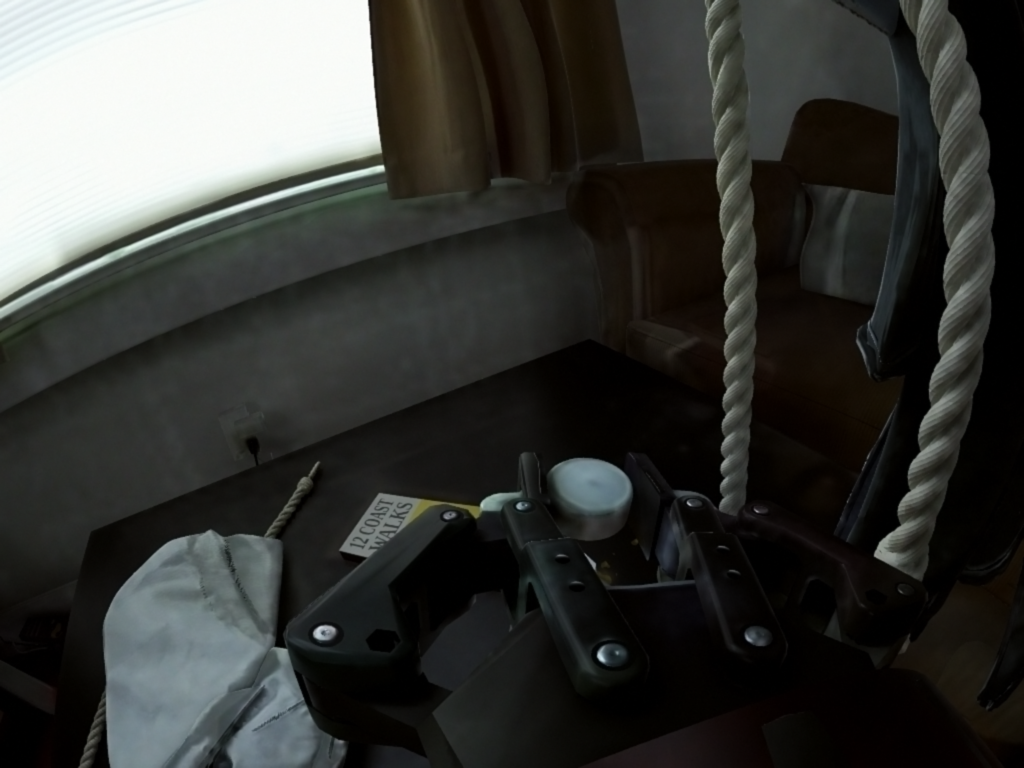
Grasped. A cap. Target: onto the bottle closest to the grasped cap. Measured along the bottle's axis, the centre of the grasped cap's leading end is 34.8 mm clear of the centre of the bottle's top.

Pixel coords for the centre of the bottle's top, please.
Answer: [565, 571]
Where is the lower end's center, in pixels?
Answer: [585, 509]
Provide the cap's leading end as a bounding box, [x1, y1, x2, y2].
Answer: [541, 481, 627, 541]
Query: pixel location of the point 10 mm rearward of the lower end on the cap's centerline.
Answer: [588, 487]
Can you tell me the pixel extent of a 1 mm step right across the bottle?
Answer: 2.6
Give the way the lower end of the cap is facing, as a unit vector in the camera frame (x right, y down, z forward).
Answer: [-0.03, 0.87, 0.49]
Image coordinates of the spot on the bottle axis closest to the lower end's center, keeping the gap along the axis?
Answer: [559, 508]
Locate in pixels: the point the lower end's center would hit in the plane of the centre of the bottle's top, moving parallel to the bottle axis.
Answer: [588, 572]
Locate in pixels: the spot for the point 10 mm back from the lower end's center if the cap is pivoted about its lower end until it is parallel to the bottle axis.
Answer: [583, 487]
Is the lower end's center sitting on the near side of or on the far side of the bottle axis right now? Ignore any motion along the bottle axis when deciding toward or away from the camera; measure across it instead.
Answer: Near side
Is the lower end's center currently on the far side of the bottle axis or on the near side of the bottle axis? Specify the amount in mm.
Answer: 1.6 mm to the near side
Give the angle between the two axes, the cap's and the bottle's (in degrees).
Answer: 9
